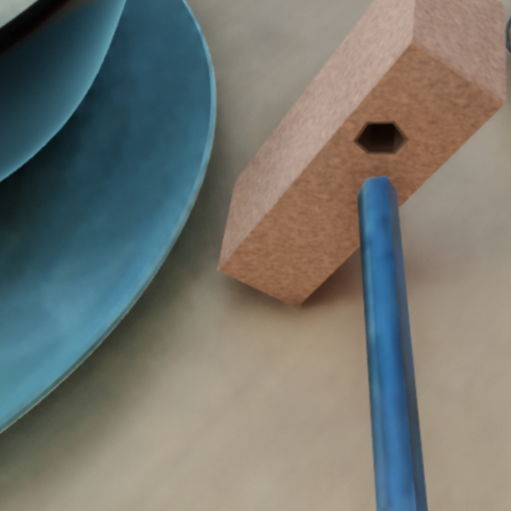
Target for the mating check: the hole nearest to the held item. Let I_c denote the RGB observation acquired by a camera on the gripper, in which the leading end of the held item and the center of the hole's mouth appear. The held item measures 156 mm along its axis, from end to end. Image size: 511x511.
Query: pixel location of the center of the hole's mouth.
(381, 138)
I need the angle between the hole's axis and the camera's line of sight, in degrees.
41 degrees
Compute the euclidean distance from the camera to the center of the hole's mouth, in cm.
19.7 cm
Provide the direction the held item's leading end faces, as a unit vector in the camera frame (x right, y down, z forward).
[-0.06, -0.83, 0.56]
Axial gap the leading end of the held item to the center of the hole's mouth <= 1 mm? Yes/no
no
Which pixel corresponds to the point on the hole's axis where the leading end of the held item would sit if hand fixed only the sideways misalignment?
(376, 190)
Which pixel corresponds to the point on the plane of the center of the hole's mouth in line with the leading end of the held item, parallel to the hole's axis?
(381, 135)
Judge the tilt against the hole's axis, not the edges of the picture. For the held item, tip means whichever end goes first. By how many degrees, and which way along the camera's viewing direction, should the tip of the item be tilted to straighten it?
3° toward the camera
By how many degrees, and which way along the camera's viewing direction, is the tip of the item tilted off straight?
3° away from the camera
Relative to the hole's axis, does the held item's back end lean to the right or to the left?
right
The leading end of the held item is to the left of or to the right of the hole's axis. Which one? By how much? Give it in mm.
0.0 mm
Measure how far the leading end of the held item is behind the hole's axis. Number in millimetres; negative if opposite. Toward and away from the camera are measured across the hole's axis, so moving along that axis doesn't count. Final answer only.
-0.8
